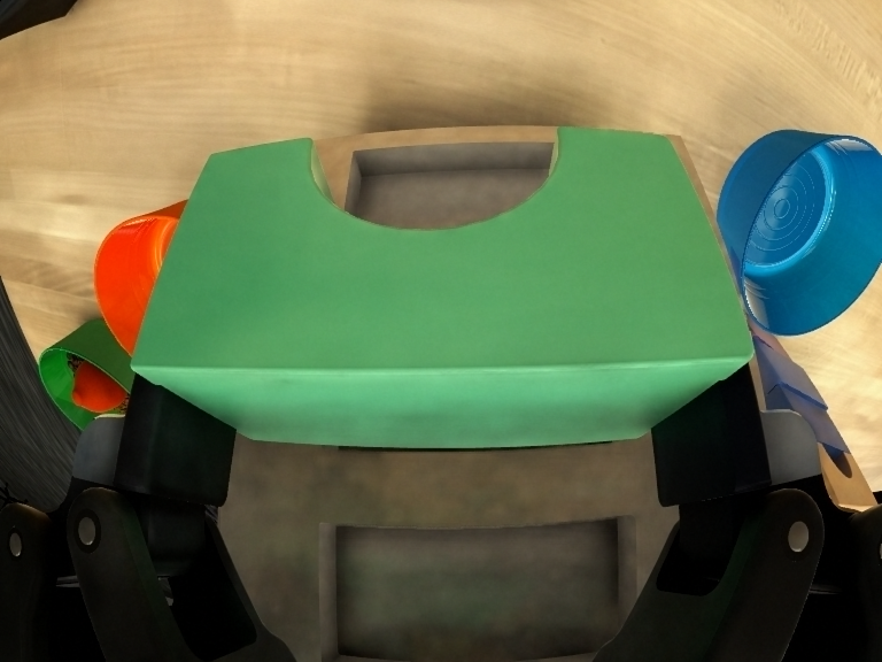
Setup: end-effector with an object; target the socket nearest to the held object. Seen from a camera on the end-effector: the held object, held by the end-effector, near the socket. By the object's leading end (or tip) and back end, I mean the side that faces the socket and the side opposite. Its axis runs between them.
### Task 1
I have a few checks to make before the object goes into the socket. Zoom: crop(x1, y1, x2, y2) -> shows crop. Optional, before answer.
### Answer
crop(170, 80, 710, 620)
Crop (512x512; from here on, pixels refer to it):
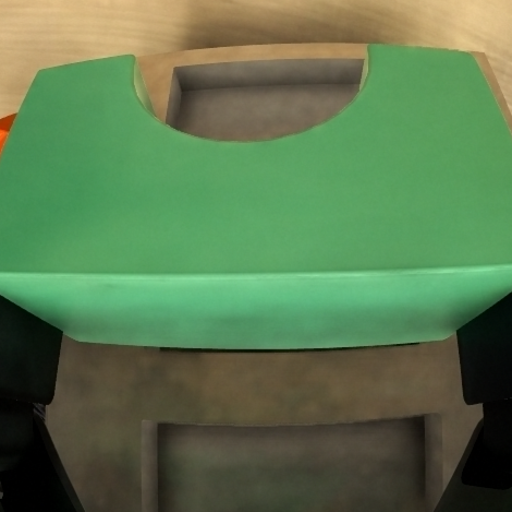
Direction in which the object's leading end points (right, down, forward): [0.06, 0.45, 0.89]
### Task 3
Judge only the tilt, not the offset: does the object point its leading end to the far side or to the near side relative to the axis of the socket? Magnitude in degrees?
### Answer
5° to the near side
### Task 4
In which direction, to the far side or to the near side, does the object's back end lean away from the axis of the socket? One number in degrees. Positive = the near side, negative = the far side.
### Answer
-5
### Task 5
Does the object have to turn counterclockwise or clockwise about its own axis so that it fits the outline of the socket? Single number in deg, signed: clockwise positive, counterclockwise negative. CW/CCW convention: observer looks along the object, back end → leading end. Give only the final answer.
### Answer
-1
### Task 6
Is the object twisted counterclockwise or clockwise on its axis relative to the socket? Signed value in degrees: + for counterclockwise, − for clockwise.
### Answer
-1
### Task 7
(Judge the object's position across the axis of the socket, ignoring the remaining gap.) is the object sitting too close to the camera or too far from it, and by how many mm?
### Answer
too close to the camera, 2.7 mm
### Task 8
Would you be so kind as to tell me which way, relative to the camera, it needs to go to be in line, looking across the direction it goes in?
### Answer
Away from the camera
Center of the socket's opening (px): (288, 275)
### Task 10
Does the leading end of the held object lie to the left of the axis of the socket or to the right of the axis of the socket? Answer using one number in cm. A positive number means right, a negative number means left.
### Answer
-0.64
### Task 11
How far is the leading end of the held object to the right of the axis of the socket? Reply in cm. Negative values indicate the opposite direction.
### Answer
-0.64
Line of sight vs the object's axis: 24°
